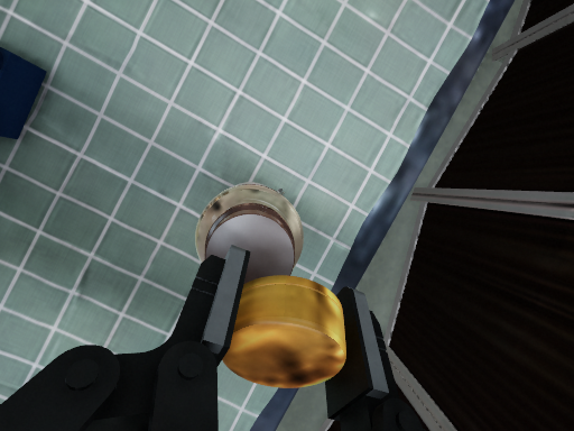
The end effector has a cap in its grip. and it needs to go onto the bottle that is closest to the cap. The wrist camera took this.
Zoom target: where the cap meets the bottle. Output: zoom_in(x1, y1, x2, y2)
zoom_in(130, 120, 420, 410)
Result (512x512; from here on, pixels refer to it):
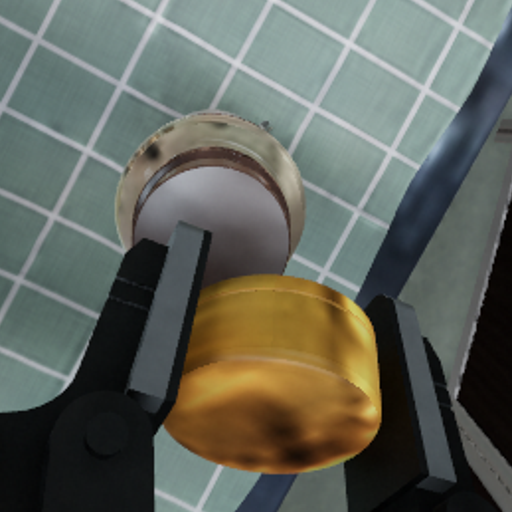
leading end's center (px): (273, 342)
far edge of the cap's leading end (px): (287, 397)

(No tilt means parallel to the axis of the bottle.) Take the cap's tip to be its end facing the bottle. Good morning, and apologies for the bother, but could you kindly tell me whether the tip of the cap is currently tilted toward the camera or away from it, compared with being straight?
Toward

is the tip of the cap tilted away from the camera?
no
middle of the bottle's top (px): (212, 244)

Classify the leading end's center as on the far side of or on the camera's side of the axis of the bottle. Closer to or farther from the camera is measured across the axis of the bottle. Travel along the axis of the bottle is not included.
far side

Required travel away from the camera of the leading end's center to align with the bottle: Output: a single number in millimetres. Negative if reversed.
-18
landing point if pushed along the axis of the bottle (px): (266, 315)

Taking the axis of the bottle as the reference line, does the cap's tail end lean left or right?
left

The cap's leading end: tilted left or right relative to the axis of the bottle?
right

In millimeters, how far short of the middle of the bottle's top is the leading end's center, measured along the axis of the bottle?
Can't tell exactly from nearly end-on: about 3 to 15 mm. A look from the side would settle it.
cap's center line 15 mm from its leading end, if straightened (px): (282, 381)

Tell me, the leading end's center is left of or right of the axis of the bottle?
right

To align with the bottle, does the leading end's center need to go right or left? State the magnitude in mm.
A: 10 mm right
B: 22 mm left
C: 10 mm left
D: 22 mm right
C
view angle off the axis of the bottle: 15°
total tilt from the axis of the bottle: 32°
